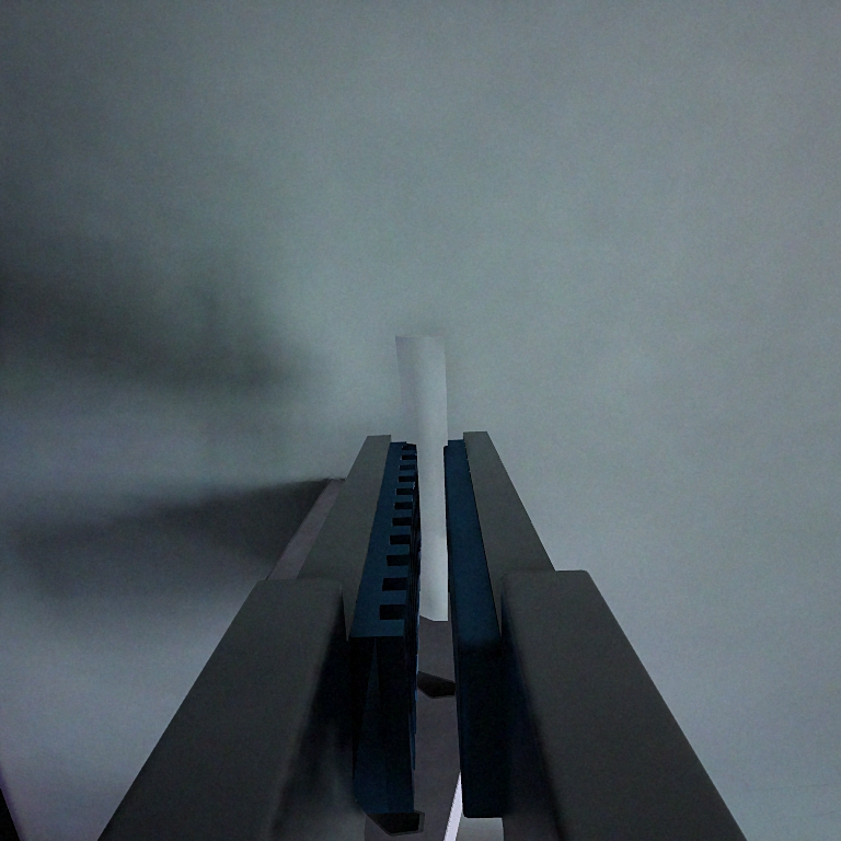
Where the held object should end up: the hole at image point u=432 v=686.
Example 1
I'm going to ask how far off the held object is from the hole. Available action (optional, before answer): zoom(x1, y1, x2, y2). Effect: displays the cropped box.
zoom(310, 460, 600, 750)
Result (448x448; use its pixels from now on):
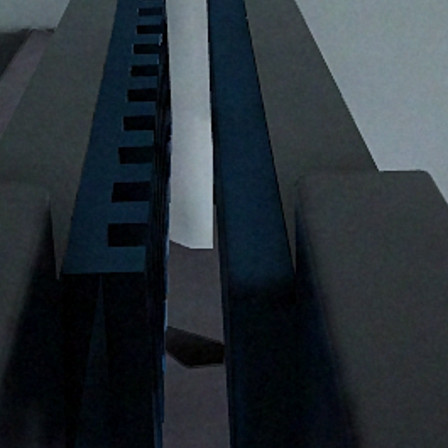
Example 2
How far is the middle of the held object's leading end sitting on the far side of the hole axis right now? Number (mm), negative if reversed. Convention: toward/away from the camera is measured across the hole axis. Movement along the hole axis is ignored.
8
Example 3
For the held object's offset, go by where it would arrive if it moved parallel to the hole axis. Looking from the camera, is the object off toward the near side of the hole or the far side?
Far side
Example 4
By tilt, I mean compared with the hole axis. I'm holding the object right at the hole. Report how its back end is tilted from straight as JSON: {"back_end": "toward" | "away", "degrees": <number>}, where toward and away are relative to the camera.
{"back_end": "away", "degrees": 10}
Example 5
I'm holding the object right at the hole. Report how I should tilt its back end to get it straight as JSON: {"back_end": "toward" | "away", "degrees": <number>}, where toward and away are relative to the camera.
{"back_end": "toward", "degrees": 10}
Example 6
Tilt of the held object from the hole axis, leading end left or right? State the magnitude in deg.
right, 5°
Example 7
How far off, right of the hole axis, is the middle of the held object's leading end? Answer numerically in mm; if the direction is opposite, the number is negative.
-1
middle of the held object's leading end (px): (190, 243)
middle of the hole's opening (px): (189, 349)
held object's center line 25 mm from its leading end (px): (179, 44)
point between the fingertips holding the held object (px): (184, 44)
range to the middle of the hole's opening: 10.7 cm
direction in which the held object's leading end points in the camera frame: [0.05, 0.90, 0.43]
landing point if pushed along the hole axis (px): (188, 285)
